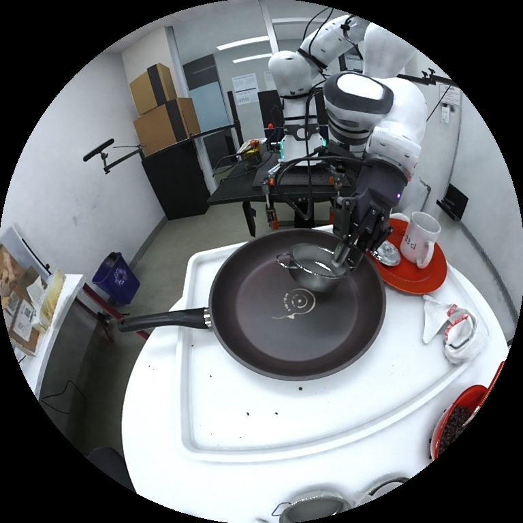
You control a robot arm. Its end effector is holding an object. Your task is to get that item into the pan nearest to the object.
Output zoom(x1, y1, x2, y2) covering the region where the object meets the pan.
zoom(170, 150, 480, 460)
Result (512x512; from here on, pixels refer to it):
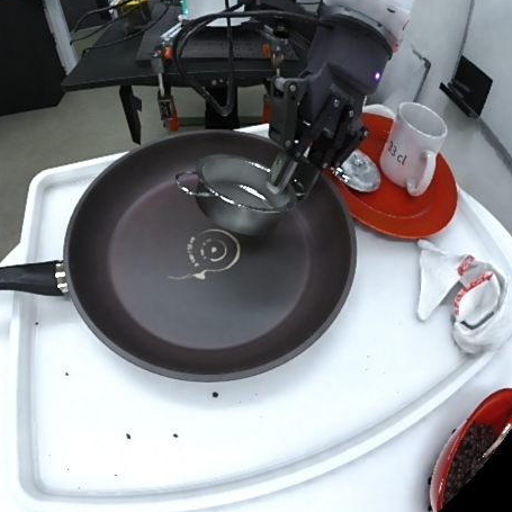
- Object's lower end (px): (237, 207)
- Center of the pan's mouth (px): (209, 221)
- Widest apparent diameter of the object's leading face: 84 px
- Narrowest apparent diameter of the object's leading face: 44 px
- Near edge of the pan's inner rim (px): (194, 373)
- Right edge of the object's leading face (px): (275, 217)
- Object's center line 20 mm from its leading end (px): (243, 190)
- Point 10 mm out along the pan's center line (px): (209, 215)
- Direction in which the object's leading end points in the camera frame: [-0.15, 0.84, 0.52]
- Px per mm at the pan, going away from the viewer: 0.8
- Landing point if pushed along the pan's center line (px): (235, 221)
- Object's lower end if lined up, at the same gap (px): (209, 208)
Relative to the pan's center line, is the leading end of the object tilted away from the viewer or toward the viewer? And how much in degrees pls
Toward, 18°
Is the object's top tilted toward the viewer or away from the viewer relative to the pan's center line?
Away
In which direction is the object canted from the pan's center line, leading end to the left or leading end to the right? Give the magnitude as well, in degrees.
Left, 15°
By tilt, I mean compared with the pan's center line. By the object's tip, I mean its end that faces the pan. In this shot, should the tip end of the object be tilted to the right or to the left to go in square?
It should be tilted to the right.
